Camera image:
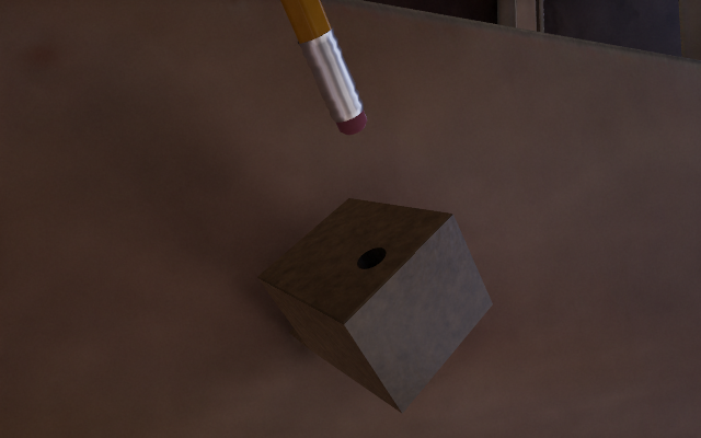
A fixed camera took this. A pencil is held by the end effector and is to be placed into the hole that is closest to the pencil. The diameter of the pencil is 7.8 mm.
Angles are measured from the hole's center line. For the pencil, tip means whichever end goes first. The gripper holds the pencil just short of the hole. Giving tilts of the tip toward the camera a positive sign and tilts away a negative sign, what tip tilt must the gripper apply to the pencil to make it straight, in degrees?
+6°
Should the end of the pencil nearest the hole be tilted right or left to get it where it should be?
right
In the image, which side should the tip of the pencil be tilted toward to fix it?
Right
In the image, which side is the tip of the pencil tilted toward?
Left
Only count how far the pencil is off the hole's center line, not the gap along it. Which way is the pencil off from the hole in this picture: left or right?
right
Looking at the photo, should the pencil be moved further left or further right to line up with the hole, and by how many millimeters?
Further left, 11 mm
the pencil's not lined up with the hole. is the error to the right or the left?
to the right
